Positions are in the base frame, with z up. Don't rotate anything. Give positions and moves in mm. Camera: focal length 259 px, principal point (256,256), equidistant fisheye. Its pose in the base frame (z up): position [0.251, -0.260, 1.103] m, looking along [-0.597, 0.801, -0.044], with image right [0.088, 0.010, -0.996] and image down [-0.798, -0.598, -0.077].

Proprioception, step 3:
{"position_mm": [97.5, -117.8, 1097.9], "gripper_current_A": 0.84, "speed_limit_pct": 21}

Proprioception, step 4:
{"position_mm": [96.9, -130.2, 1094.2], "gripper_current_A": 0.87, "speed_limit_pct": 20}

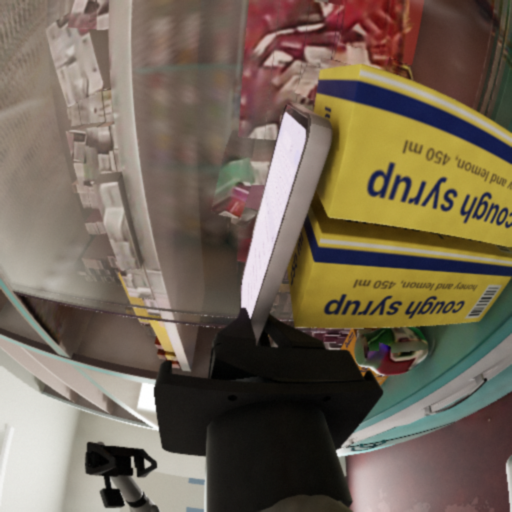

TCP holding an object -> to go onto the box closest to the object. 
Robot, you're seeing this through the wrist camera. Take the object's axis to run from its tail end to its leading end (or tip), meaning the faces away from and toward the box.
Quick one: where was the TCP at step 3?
[97.5, -117.8, 1097.9]

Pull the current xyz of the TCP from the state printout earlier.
[96.9, -130.2, 1094.2]

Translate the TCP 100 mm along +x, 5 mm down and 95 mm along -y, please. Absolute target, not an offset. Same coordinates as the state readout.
[196.9, -225.2, 1089.2]

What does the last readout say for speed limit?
20%
